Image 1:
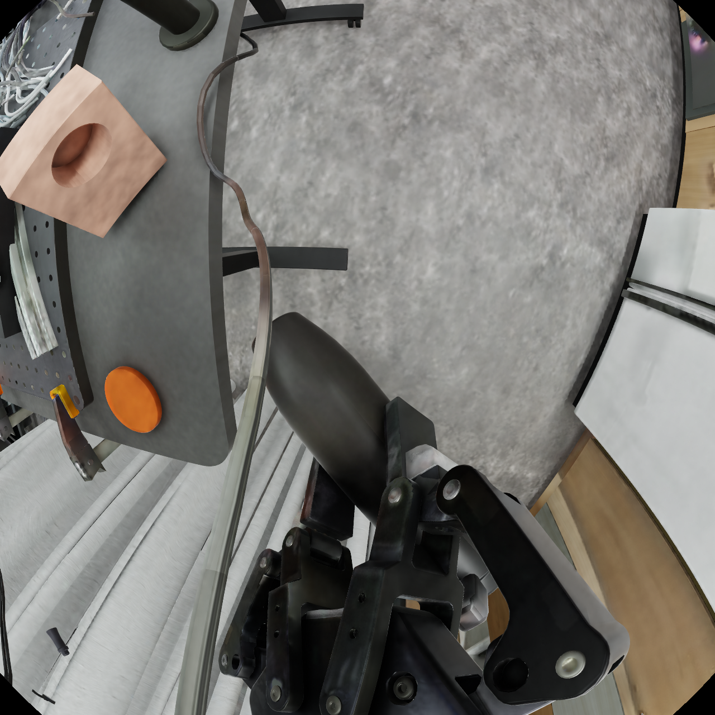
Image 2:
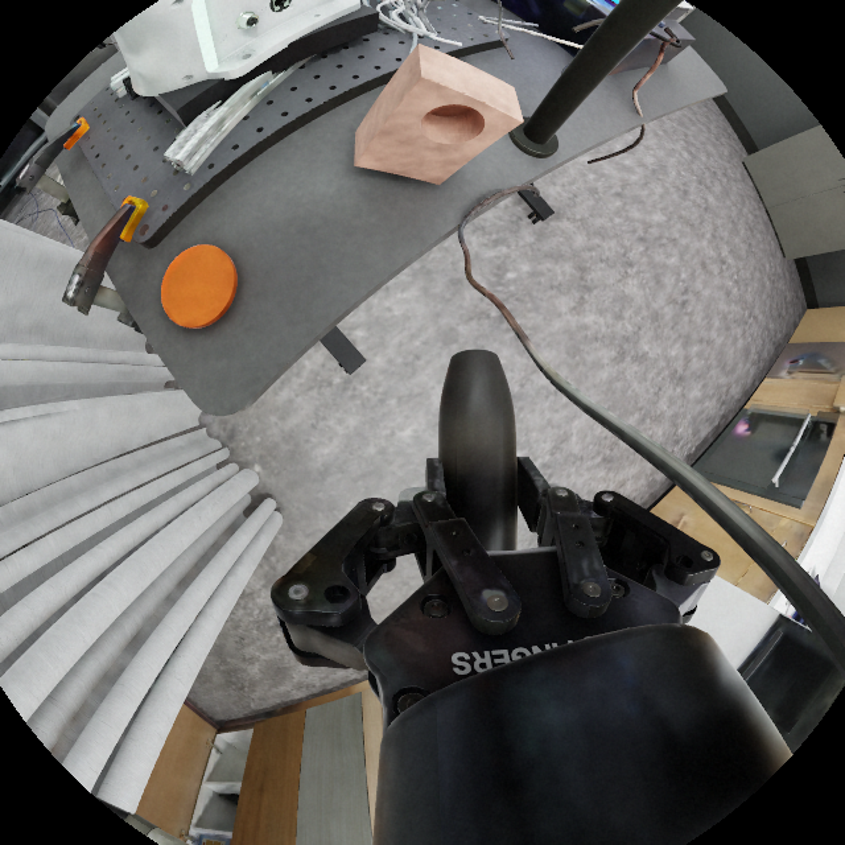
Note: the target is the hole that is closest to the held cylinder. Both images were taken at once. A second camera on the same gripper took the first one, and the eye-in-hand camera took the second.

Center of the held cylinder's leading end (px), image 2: x=474, y=356
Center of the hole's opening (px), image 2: x=452, y=125
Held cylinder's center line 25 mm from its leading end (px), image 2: x=476, y=402
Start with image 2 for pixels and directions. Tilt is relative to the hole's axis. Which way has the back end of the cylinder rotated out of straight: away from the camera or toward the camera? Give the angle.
Toward the camera, 17°
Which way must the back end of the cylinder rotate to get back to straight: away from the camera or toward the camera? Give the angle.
Away from the camera, 17°
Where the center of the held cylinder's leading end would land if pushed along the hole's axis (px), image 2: x=453, y=127
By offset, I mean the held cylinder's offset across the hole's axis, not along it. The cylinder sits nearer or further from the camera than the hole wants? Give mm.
Further, 1.8 mm.
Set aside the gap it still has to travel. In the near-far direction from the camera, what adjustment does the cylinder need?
Move it nearer the camera.
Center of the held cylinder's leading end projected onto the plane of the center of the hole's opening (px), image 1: x=85, y=154
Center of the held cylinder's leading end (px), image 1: x=273, y=328
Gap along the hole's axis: 153.0 mm
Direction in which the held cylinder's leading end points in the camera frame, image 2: [0.01, -0.99, 0.17]
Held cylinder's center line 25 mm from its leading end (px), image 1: x=309, y=375
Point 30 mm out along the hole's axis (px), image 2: x=456, y=158
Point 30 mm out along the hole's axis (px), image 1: x=105, y=179
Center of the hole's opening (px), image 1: x=82, y=156
